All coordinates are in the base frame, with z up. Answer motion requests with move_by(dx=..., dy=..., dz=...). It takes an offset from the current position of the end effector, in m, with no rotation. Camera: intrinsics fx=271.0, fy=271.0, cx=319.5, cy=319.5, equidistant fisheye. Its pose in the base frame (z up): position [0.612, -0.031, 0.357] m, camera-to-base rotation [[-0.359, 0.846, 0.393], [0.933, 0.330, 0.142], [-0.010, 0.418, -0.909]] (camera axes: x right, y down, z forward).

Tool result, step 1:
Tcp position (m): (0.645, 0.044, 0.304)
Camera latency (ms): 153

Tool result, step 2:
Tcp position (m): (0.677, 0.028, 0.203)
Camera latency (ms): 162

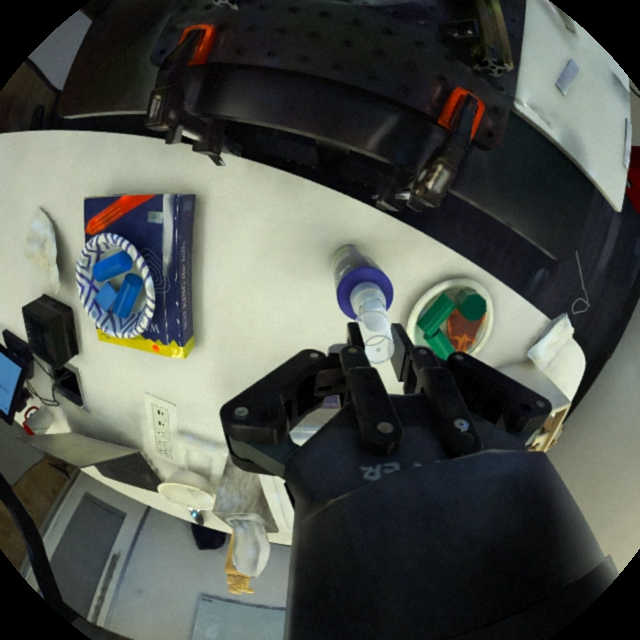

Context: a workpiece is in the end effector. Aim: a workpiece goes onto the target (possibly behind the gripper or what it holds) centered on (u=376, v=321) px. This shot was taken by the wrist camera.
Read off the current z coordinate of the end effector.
0.203
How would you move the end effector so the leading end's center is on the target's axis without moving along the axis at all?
move_by(dx=-0.005, dy=0.003, dz=0.000)
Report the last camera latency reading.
162 ms
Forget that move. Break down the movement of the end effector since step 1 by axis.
(0.032, -0.016, -0.101)
